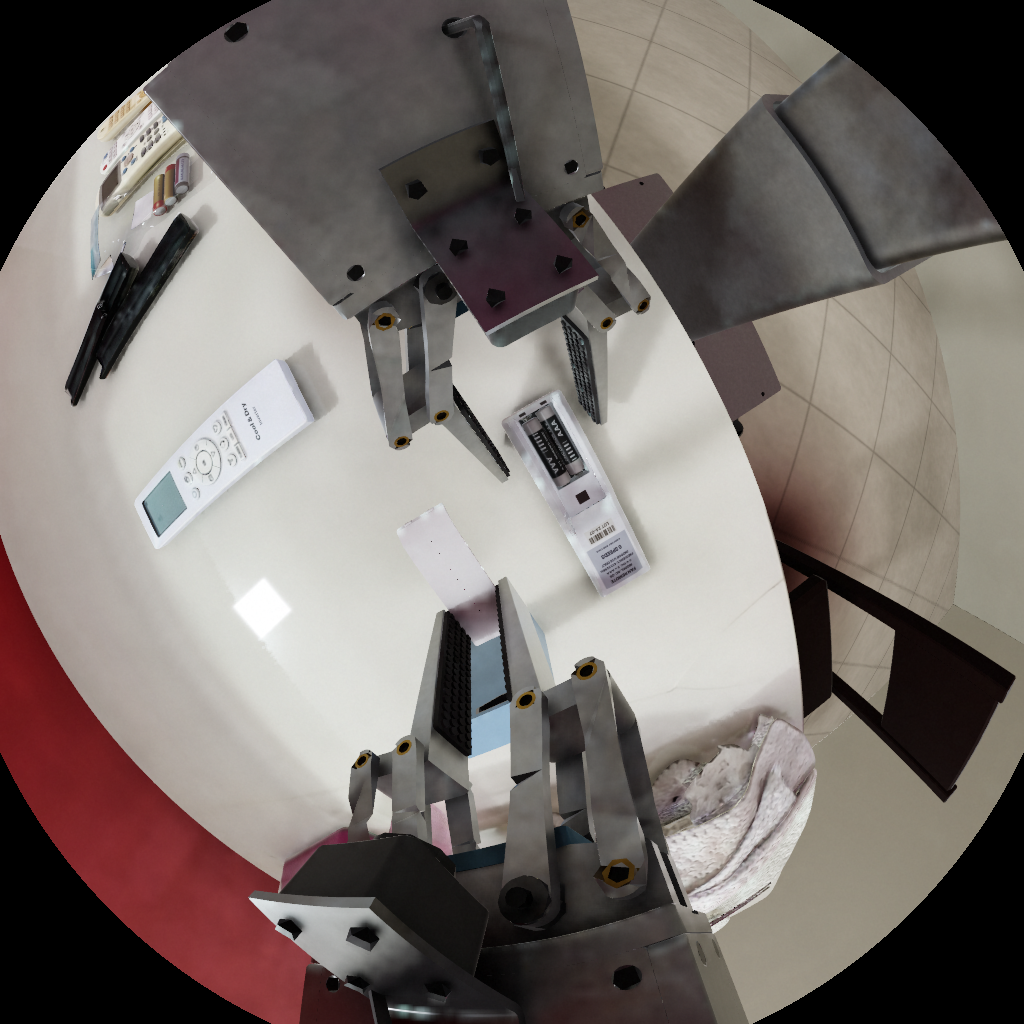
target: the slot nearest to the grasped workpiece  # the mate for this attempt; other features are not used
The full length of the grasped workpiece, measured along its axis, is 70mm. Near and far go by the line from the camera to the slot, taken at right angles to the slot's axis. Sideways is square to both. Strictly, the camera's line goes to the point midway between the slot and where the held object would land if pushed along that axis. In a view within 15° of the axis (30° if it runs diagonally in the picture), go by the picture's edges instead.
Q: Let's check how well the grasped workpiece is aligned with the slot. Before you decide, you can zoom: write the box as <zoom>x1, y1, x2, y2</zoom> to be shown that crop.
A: <zoom>360, 480, 640, 760</zoom>
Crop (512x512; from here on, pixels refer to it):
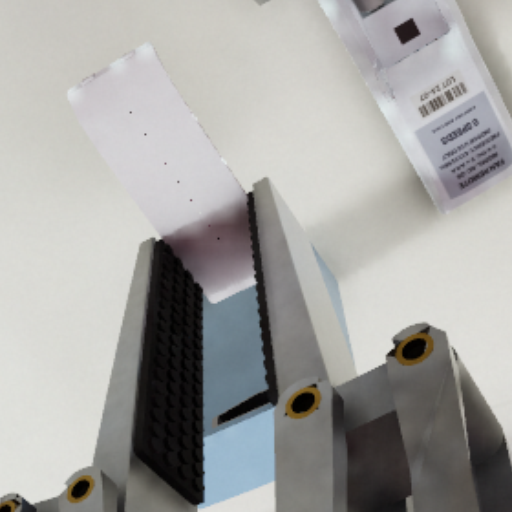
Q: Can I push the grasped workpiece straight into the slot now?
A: Not yet. Move the grasped workpiece 18.9 mm to the left and 2.6 mm toward the viewer. Then guide it straight in.
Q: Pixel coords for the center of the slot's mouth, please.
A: (259, 400)
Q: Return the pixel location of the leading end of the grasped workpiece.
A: (252, 283)
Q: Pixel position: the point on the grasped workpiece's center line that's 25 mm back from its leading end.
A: (203, 212)
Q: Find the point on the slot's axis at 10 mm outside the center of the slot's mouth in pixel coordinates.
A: (240, 377)
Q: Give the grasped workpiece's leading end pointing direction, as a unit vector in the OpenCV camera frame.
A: [0.50, 0.83, 0.24]
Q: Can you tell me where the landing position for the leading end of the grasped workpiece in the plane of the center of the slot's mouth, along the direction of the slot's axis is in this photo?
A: (308, 356)
